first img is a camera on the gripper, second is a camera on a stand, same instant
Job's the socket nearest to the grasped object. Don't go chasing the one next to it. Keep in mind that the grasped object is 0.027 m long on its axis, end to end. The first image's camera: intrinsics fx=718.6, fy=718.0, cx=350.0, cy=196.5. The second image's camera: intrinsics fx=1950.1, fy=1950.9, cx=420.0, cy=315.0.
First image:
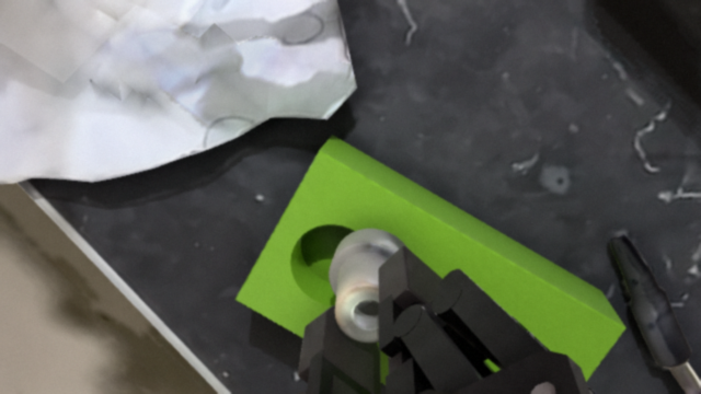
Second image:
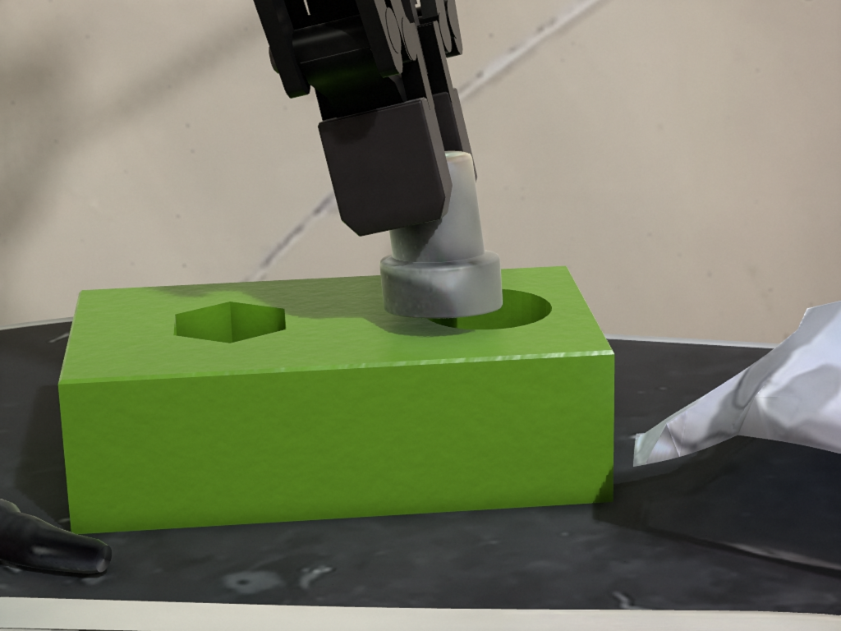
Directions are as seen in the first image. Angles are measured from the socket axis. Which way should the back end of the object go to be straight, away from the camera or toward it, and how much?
Toward the camera, 8.3 degrees.
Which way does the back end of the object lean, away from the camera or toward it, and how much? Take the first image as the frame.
Away from the camera, 8.3 degrees.
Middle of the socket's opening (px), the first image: [333, 266]
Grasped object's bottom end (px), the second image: [443, 308]
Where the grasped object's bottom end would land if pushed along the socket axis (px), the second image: [443, 323]
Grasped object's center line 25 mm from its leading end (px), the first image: [358, 312]
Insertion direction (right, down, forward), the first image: [0.10, -0.23, 0.97]
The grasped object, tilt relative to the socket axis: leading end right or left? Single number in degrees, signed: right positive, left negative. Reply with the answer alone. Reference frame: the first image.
+2.0
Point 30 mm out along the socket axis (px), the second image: [484, 142]
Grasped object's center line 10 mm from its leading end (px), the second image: [441, 250]
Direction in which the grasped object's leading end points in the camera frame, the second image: [0.04, 0.98, 0.18]
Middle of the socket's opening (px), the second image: [486, 308]
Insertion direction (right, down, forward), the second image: [0.02, 0.94, 0.33]
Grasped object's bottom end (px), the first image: [373, 263]
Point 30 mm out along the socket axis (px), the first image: [317, 309]
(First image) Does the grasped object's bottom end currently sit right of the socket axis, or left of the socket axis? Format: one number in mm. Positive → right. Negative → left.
+10
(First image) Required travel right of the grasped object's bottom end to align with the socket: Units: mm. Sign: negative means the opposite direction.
-10
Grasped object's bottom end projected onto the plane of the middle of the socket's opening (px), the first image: [374, 260]
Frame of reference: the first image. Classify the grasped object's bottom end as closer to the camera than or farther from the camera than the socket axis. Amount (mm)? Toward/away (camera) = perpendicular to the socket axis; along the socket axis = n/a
Closer, 5 mm
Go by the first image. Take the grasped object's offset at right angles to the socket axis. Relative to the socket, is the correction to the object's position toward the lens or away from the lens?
Away from the lens
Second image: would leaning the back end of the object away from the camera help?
no
